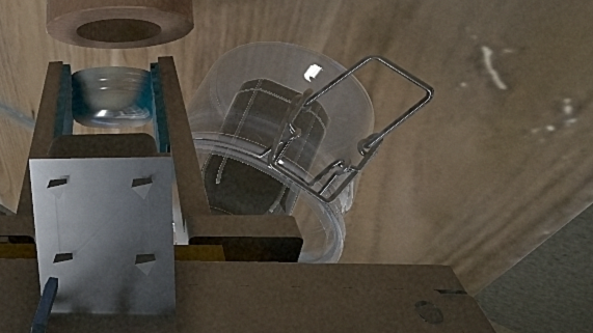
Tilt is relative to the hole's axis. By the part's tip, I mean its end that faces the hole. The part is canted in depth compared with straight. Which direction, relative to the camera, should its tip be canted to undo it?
Toward the camera
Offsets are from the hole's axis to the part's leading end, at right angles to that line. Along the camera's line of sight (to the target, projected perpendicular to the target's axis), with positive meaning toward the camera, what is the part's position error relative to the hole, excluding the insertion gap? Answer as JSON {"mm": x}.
{"mm": -3.5}
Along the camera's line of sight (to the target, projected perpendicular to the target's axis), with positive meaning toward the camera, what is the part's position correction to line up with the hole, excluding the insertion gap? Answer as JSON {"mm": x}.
{"mm": 3.5}
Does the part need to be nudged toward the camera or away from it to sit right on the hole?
Toward it
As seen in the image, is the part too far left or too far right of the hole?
Too far left
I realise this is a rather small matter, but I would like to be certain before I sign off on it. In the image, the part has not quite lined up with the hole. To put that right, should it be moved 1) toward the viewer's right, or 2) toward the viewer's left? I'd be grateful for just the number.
1
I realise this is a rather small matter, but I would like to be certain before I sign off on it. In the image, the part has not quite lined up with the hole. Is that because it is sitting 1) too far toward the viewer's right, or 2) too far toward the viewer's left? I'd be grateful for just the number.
2
